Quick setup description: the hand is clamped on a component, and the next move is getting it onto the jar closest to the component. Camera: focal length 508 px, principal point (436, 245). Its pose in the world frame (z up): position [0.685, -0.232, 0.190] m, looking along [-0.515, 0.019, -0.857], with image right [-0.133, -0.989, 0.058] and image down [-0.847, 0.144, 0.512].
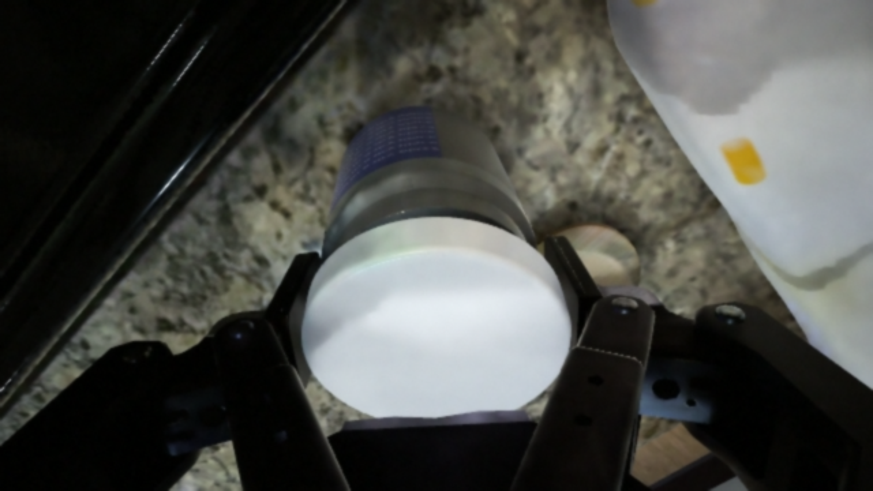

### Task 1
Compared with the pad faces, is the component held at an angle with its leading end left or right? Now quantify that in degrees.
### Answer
Right, 1 deg
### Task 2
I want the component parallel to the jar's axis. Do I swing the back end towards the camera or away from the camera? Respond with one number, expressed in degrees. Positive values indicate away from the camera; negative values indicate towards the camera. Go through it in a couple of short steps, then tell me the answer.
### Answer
If it were straight, the component would be seen about 39° from end-on
It's seen about 47° from end-on
Its back end leans 47 - 39 = 8° away from the camera, so its leading end points towards the camera
Answer: -8
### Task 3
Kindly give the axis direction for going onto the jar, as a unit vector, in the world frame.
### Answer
[0.00, 0.00, -1.00]
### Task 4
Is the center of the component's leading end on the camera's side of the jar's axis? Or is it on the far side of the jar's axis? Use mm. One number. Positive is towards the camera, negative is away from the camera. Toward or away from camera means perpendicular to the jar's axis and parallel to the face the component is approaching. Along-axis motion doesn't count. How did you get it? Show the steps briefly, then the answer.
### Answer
Leading end at (436, 319), jar at (434, 305)
Gap along the axis ≈ 5.6 mm
Pushed straight on, it lands at (434, 306)
Its miss has a component of 1.2 px away from the camera
Scale that way ≈ 2.99 px/mm
Offset = 1.2 / 2.99 = 0.4 mm
Answer: -0.4
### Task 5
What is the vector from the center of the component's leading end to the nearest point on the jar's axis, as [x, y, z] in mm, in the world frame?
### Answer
[0.4, 0.1, 0.0]
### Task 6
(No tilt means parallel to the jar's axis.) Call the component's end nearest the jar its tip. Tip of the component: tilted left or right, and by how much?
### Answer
Right by 3°
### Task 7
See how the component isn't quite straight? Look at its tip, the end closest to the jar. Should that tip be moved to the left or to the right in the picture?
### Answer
Left
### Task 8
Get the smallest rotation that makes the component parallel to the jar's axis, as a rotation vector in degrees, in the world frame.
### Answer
[4, 8, 0]
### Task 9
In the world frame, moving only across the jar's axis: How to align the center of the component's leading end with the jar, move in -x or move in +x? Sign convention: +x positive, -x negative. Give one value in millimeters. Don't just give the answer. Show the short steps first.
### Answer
Move right ≈ -0.1 mm, along [-0.06, -1.00, 0.00]
Move away from the camera ≈ -0.4 mm, along [-1.00, 0.06, 0.00]
x: -0.1 × -0.06 + -0.4 × -1.0 = 0.4 mm
Answer: 0.4
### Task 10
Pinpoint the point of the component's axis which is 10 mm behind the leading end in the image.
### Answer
(436, 350)
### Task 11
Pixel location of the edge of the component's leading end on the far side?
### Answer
(443, 395)
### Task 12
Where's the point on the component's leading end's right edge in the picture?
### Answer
(565, 313)
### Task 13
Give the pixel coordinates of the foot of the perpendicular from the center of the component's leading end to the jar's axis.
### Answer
(435, 318)
